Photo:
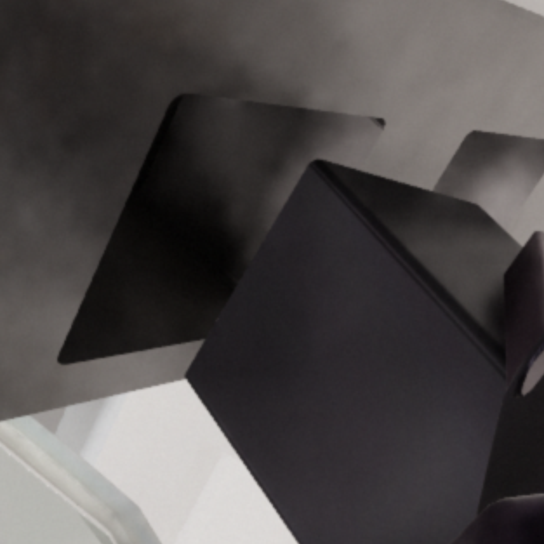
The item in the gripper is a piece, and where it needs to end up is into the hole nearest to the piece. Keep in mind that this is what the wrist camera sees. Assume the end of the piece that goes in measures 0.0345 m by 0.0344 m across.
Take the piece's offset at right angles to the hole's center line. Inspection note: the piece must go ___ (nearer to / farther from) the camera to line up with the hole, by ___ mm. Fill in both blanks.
Nearer to, 10.5 mm
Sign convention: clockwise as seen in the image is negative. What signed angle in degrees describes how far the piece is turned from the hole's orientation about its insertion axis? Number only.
-4
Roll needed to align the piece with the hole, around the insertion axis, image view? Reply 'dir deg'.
ccw 4
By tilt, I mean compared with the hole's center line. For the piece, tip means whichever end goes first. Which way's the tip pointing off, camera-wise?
Away from the camera.
